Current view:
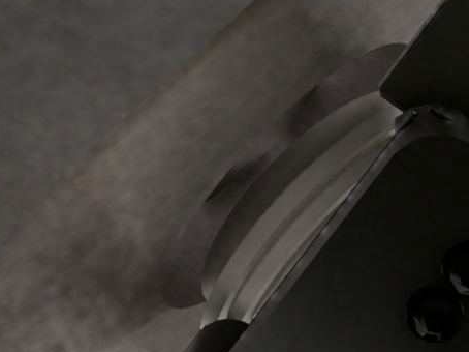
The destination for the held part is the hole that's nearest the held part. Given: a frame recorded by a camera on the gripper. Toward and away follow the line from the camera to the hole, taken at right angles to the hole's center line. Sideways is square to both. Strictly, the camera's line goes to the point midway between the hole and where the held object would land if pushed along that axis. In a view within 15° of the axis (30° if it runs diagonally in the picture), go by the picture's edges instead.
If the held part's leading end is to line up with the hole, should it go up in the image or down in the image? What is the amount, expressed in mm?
0.7 mm up
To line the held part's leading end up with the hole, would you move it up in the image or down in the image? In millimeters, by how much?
0.7 mm up
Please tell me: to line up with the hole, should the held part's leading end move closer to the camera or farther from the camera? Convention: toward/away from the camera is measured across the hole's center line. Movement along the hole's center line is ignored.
closer
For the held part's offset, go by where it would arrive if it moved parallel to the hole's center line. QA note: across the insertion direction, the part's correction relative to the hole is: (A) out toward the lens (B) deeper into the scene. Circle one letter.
A
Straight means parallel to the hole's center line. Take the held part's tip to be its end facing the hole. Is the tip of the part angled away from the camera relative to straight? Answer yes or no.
yes
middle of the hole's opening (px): [299, 178]
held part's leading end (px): [319, 201]
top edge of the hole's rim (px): [415, 57]
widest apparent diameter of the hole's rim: 354 px
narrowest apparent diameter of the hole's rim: 95 px
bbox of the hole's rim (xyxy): [162, 43, 415, 308]
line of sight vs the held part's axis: 69°
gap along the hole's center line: 6.5 mm
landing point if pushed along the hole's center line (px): [300, 183]
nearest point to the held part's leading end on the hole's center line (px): [318, 197]
